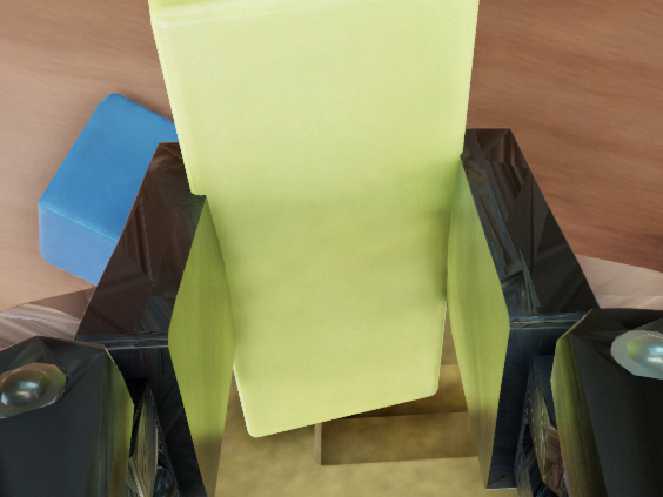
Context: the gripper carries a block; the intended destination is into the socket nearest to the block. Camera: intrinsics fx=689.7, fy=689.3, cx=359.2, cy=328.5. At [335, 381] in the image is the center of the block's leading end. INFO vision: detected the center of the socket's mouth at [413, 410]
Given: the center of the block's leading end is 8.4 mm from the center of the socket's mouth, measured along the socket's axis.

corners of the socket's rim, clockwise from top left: [313, 372], [501, 361], [524, 453], [314, 466]
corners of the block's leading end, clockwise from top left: [234, 366], [409, 328], [441, 397], [250, 443]
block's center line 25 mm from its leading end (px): [327, 256]
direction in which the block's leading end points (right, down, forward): [0.02, 0.70, 0.72]
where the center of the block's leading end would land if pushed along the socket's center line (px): [338, 413]
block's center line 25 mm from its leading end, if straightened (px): [324, 259]
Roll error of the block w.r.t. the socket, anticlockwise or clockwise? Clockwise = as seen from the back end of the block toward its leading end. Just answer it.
anticlockwise
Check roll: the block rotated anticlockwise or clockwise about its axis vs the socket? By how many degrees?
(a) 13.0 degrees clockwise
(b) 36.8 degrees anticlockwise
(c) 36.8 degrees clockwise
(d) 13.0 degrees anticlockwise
d
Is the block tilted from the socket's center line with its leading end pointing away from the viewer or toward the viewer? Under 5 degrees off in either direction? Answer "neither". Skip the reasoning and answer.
neither
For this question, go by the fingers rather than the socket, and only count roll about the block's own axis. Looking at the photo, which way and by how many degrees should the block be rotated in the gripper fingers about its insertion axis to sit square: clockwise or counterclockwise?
clockwise, 13.3°
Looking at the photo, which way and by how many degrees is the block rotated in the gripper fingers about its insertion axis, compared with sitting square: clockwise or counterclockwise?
counterclockwise, 13.3°
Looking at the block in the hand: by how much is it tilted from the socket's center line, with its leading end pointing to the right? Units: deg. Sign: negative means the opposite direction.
-0.8
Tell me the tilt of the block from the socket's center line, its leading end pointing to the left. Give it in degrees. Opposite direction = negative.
0.8
